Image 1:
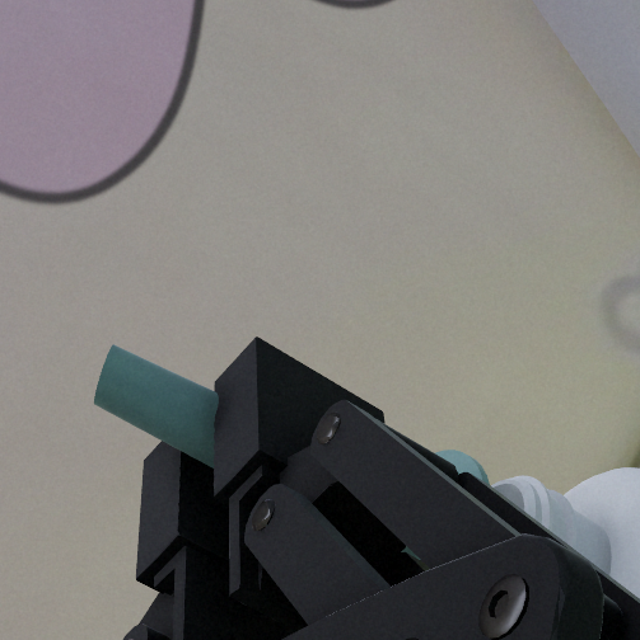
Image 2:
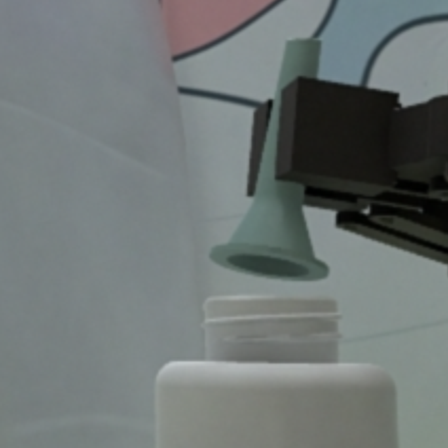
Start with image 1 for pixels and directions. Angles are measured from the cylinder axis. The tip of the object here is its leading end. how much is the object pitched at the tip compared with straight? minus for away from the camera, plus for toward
-13°
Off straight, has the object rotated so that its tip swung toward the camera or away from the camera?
Away from the camera
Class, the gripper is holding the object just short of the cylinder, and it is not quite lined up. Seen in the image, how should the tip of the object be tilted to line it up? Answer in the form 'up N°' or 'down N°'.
down 4°
